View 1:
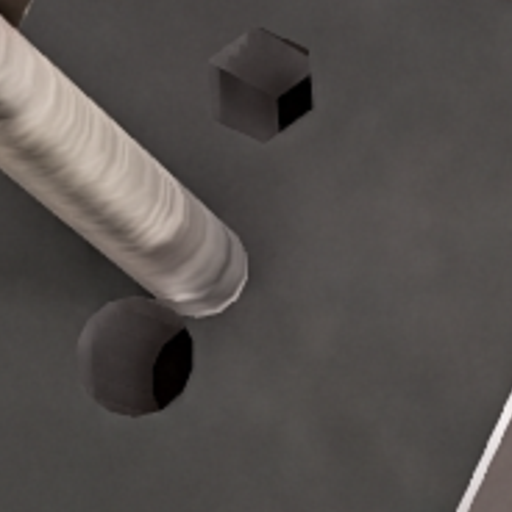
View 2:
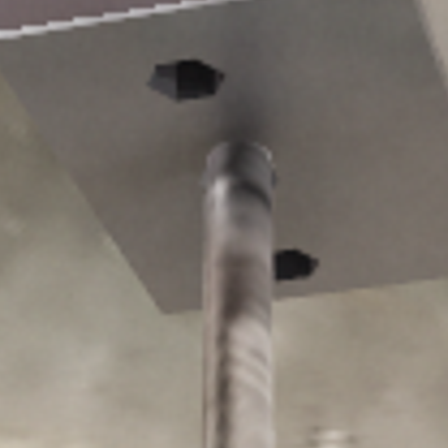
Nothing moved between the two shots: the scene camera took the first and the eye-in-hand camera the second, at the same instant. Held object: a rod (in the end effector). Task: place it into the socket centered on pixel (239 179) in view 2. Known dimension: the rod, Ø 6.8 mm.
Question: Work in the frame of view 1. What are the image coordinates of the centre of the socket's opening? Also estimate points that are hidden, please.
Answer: (134, 356)

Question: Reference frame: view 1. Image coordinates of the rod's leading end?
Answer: (198, 268)

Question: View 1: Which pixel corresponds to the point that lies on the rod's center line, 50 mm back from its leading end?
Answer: (31, 121)

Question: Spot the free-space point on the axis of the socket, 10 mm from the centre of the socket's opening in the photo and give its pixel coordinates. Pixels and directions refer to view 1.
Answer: (97, 344)

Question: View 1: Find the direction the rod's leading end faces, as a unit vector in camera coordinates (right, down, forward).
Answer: [0.21, 0.17, 0.96]

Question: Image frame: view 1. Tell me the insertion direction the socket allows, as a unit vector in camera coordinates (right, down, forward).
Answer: [0.25, 0.09, 0.96]

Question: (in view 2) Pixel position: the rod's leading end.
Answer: (239, 159)

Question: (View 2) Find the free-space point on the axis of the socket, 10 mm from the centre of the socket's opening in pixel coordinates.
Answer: (240, 262)

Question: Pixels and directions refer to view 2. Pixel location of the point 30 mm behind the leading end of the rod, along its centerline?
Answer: (236, 420)

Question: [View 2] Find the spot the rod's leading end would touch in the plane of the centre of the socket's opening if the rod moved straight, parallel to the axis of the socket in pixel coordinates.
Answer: (239, 142)

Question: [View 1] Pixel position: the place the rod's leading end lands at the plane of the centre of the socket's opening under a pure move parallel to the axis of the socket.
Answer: (205, 271)

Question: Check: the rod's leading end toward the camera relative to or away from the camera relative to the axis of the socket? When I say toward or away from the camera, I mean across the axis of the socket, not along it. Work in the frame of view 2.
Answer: Toward

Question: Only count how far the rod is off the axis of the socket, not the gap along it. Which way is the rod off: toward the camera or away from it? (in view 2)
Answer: Toward the camera, 7.6 mm.

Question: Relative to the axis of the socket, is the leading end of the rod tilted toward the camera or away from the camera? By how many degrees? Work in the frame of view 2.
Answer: Away, 5 degrees

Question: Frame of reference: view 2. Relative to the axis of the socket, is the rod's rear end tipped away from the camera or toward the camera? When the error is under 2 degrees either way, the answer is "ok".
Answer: Toward

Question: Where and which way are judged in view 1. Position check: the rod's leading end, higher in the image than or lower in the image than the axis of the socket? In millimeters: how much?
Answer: Higher, 5.7 mm
